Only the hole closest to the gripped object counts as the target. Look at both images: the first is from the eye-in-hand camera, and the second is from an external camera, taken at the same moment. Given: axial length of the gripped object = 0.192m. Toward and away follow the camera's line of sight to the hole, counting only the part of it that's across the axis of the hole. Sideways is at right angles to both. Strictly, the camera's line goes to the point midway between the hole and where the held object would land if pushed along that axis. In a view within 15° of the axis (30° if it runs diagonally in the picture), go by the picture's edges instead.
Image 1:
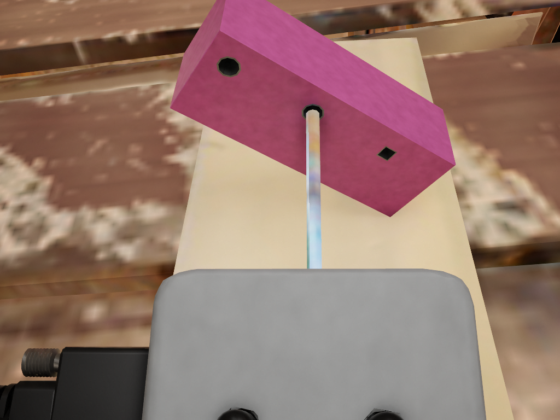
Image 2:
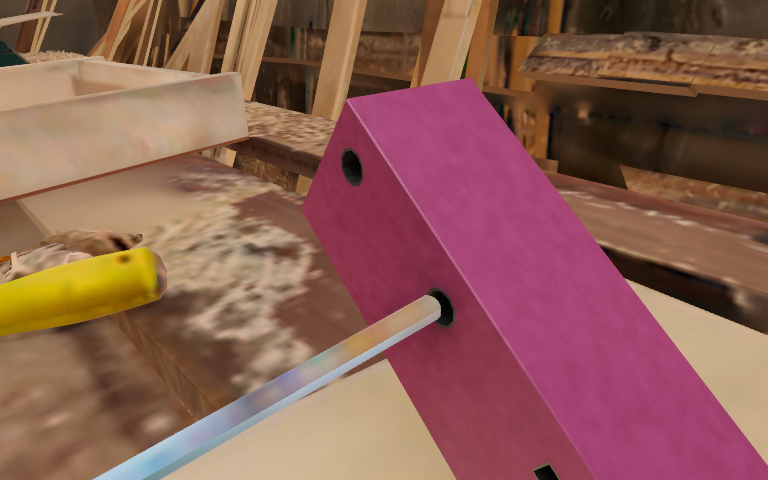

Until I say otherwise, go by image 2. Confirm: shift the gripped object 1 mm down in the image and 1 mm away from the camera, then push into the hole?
No. Swing the gripped object's back end 5° up in the image and 4° toward the camera, pivoting on its leading end. Then make that move, and push it straight in.
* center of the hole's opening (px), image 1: x=312, y=113
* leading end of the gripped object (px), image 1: x=312, y=112
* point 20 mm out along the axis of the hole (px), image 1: x=312, y=141
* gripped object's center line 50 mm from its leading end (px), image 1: x=313, y=196
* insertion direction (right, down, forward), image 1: [0.04, -0.75, 0.66]
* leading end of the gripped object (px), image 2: x=436, y=304
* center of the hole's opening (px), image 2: x=440, y=308
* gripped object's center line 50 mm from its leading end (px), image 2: x=255, y=407
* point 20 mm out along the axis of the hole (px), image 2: x=376, y=337
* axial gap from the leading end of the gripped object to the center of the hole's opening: 1 mm
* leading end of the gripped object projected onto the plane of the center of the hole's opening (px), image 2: x=440, y=302
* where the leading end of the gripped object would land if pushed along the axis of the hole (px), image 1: x=312, y=110
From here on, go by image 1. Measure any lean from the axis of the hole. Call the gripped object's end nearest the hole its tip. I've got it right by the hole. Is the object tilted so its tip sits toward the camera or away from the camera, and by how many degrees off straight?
Tip toward the camera, 6°
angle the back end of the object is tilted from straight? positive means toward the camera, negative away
-6°
